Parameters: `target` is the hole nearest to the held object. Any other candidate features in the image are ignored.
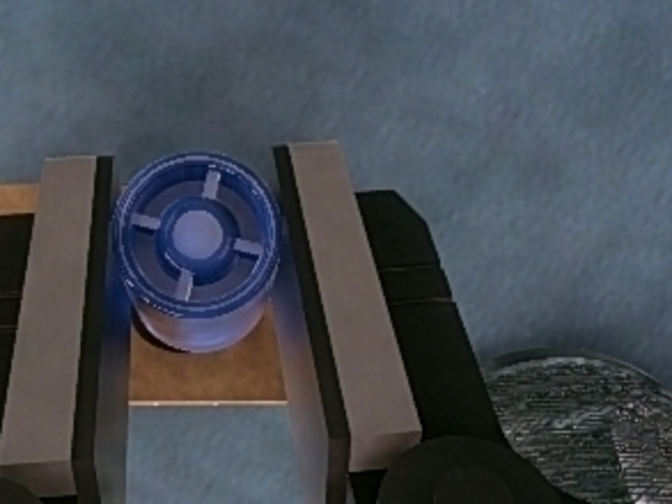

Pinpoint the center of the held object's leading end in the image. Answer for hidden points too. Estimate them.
[201, 282]

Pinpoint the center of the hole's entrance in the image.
[184, 286]

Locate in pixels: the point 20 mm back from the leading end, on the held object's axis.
[198, 251]

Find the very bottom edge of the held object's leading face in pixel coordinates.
[200, 352]

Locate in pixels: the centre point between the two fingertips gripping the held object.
[200, 265]

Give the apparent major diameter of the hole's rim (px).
131

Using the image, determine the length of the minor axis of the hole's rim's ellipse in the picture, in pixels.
129

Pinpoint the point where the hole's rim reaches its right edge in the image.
[249, 286]

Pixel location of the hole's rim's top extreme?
[185, 222]

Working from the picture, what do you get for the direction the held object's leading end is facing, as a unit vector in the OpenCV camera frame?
[-0.04, 0.30, 0.95]

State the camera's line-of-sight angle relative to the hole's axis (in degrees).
6

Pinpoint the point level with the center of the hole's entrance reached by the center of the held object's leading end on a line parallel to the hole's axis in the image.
[201, 297]

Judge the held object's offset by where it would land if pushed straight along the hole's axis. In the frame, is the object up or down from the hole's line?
It's down from the line in the frame.

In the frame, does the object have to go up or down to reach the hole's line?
It has to go up in the frame.

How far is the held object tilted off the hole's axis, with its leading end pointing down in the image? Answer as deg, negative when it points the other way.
2

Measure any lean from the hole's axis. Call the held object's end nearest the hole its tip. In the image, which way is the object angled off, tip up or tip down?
Tip down
